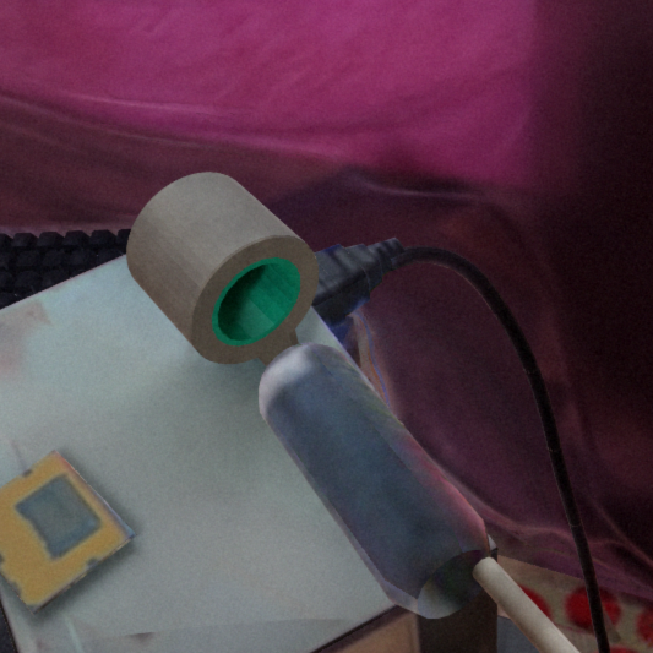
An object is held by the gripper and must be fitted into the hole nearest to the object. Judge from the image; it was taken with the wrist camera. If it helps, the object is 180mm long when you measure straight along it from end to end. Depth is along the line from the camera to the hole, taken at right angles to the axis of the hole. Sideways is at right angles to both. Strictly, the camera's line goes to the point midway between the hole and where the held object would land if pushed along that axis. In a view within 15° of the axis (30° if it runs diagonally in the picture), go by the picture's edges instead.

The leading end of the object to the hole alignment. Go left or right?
right
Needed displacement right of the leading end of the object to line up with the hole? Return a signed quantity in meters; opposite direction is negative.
0.0056
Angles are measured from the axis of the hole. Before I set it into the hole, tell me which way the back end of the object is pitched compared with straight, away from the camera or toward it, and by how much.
Toward the camera by 7.1°
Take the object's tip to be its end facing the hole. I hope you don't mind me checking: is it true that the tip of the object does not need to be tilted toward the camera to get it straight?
No
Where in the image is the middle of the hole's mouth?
[257, 302]
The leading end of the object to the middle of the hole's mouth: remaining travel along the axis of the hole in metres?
0.0340 m
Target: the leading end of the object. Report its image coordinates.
[293, 374]
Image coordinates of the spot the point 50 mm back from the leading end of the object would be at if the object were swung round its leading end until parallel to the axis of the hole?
[442, 528]
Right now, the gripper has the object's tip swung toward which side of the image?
Right
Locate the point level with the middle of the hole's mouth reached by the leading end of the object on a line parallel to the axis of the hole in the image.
[214, 291]
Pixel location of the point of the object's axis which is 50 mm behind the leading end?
[419, 528]
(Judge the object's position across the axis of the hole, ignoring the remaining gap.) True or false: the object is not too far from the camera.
True
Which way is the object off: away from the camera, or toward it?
toward
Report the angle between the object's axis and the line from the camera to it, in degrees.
47.2°
